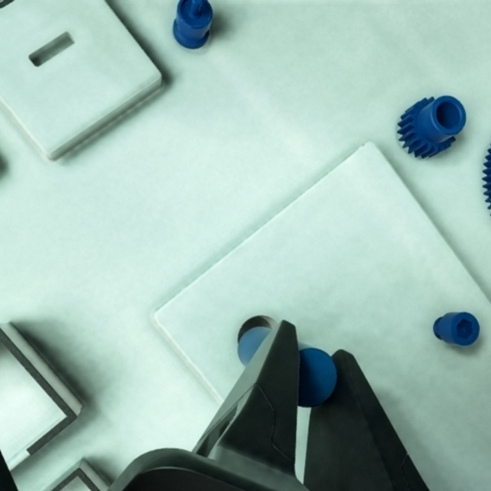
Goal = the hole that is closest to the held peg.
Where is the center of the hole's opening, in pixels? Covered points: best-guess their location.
(261, 339)
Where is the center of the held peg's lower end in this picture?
(259, 349)
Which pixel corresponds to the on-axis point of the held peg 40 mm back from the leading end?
(298, 371)
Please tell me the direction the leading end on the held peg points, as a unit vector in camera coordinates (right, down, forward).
[-0.28, -0.05, 0.96]
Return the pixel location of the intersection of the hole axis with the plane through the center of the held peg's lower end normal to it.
(264, 339)
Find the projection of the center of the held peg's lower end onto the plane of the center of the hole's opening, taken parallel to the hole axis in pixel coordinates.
(256, 348)
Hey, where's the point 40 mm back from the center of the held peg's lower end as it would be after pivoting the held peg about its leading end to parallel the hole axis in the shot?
(292, 358)
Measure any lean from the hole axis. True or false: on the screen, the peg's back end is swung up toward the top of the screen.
False
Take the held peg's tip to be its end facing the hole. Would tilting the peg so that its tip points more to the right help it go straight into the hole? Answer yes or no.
yes
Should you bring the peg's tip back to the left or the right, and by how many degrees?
The right, 2.7°
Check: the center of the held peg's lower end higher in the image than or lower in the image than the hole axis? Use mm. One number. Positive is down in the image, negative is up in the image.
3
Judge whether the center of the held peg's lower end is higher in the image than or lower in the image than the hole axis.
lower
